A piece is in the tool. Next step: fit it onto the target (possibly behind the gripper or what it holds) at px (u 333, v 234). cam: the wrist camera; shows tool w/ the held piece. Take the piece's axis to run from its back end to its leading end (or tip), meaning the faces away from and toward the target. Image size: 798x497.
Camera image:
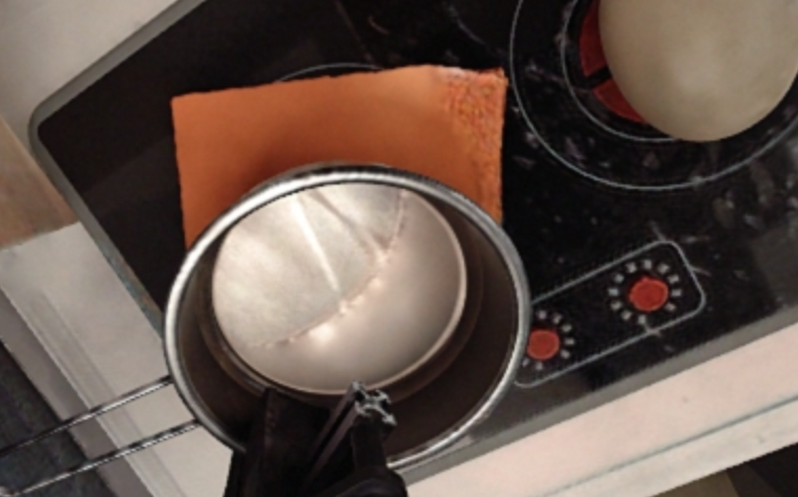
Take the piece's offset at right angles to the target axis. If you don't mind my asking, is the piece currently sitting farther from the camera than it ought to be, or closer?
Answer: farther

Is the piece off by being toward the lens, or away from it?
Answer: Away from the lens, 14 mm.

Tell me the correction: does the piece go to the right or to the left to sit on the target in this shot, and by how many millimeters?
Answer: To the left, 6 millimeters

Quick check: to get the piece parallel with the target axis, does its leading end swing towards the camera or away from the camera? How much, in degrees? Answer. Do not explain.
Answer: 8 degrees away

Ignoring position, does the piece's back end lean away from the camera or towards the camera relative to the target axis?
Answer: away

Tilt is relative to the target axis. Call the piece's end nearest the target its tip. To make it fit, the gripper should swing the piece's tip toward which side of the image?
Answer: Right

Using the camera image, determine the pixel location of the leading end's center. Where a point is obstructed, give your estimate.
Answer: (337, 292)

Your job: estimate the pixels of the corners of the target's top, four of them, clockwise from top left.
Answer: (164, 83), (504, 59), (493, 378), (197, 375)

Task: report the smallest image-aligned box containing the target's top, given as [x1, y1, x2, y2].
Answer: [164, 59, 504, 378]

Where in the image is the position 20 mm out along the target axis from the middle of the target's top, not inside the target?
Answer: (329, 249)

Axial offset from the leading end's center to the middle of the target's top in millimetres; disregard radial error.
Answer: Hard to tell when looking along the axis: roughly 11 to 30 mm. A side view would help.

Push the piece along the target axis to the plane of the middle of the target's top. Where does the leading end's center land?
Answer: (340, 277)

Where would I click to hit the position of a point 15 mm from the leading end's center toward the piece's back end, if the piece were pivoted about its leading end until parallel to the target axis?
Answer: (334, 309)

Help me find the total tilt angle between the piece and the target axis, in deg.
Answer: 14
